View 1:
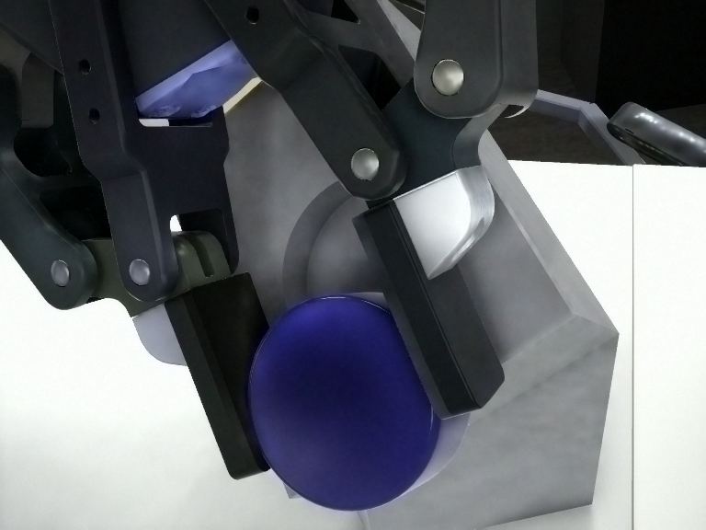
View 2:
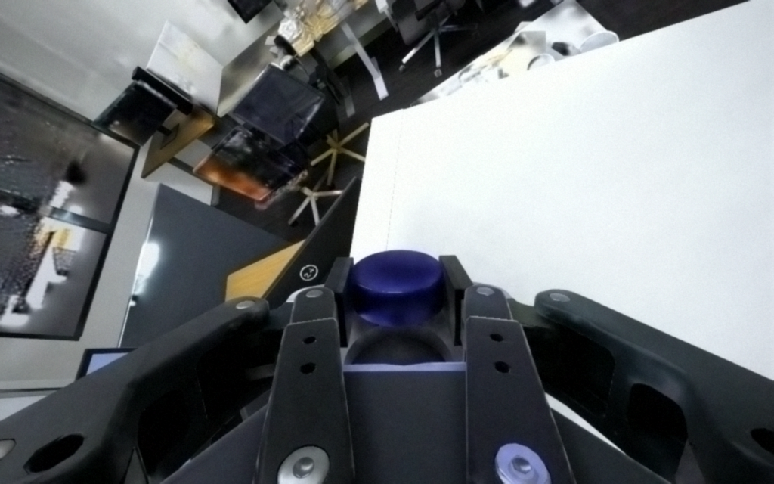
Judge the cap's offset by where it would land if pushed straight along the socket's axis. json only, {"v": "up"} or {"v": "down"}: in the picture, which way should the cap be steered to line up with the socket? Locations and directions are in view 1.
{"v": "up"}
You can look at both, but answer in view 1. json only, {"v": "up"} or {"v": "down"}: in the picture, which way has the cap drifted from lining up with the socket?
{"v": "down"}
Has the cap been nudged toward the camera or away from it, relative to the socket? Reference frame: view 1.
Toward it
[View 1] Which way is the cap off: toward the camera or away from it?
Toward the camera, 13.6 mm.
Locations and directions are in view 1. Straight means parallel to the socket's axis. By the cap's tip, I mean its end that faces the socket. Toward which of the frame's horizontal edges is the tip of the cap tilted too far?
Toward the top edge
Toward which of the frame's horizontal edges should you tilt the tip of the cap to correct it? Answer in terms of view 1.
Toward the bottom edge
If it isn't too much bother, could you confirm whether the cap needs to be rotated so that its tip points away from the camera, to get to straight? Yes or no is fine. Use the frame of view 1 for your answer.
No
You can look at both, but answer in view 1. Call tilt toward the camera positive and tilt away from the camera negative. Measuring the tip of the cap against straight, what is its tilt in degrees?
-6°
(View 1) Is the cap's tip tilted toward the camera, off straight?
No.
